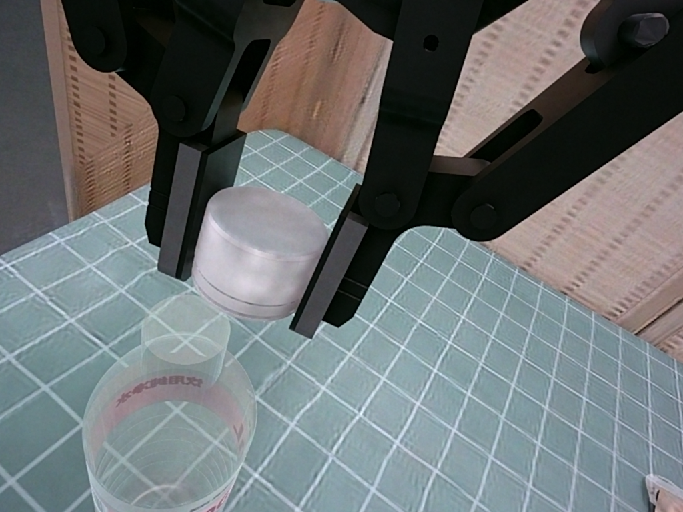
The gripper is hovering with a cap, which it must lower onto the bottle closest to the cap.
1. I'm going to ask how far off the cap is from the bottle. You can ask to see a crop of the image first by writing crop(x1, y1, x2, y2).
crop(70, 200, 380, 510)
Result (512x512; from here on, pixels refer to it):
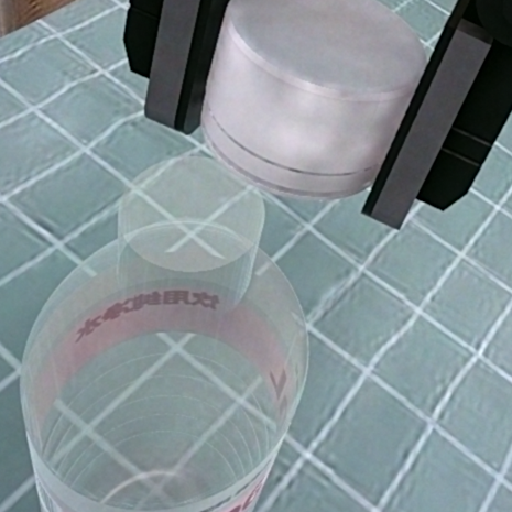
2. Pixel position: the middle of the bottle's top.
(194, 210)
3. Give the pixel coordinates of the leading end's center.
(297, 133)
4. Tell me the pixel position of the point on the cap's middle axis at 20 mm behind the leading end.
(331, 33)
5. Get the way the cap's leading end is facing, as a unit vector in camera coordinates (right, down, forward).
[-0.36, 0.78, 0.52]
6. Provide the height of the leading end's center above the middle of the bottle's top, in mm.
29 mm
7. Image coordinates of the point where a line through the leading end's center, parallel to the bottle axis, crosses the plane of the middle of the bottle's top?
(271, 232)
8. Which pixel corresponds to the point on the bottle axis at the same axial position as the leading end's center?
(208, 105)
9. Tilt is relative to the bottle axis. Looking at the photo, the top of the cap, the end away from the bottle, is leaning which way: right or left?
right
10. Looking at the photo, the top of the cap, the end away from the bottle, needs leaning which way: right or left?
left
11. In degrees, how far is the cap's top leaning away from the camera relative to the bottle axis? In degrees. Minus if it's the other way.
9
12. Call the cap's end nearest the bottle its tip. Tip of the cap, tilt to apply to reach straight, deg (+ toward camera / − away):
-9°
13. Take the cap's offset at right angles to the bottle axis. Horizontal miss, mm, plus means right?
15 mm
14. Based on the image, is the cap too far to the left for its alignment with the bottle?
No
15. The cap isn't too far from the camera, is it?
No, it isn't.
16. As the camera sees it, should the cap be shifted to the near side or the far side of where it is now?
the far side
